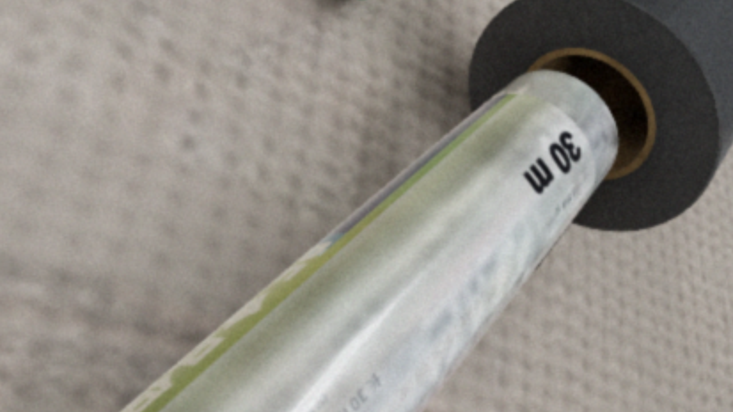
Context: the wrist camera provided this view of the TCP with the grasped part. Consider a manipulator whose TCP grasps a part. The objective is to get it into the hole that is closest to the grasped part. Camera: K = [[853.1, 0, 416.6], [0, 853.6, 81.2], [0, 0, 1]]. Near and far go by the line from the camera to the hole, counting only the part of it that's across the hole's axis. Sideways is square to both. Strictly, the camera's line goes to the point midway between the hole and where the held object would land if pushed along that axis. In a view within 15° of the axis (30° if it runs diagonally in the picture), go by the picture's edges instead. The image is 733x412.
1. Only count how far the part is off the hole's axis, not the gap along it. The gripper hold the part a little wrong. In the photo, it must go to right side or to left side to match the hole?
Right side
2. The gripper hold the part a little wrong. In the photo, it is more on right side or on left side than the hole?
Left side
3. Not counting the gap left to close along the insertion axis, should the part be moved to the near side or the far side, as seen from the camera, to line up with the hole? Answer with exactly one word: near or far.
far
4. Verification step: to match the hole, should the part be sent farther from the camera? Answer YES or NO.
YES
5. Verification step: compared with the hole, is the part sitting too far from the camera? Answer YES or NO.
NO
